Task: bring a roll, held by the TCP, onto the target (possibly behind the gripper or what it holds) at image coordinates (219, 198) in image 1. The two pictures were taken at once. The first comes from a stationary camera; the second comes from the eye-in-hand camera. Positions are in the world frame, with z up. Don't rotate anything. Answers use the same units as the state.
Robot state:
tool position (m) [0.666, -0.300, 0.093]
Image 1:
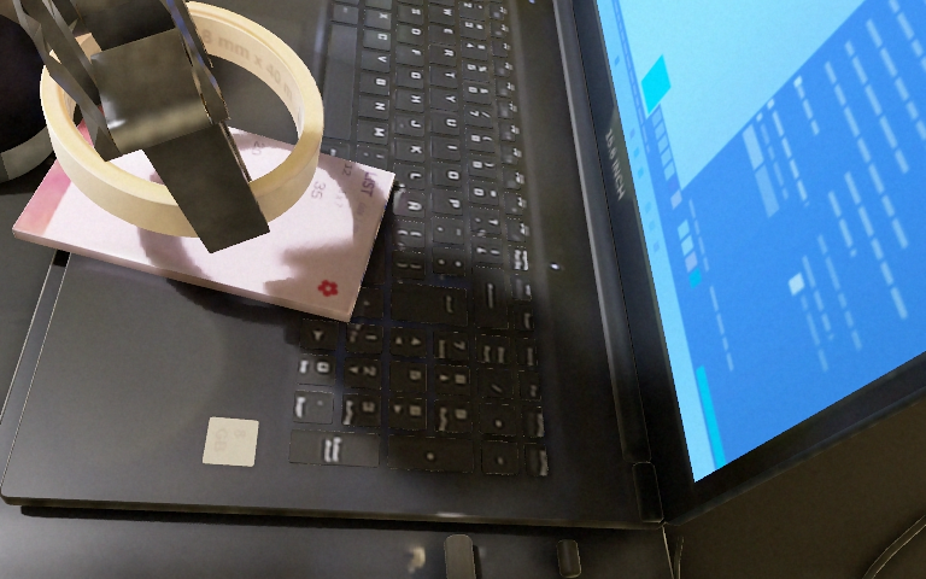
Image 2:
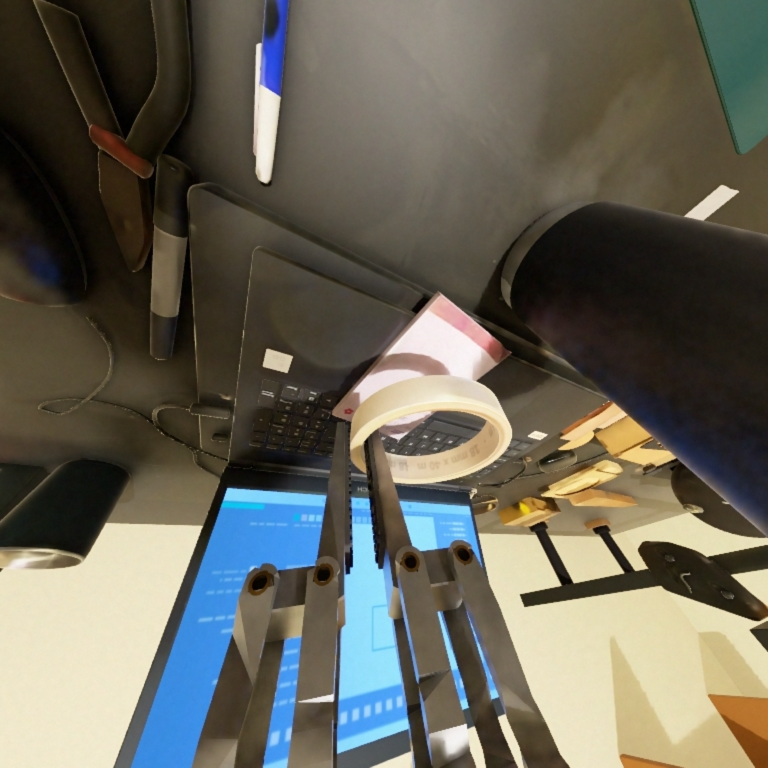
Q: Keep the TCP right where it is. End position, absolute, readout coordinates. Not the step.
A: [0.666, -0.300, 0.093]

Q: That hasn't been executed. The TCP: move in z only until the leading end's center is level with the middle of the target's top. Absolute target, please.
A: [0.666, -0.300, 0.044]
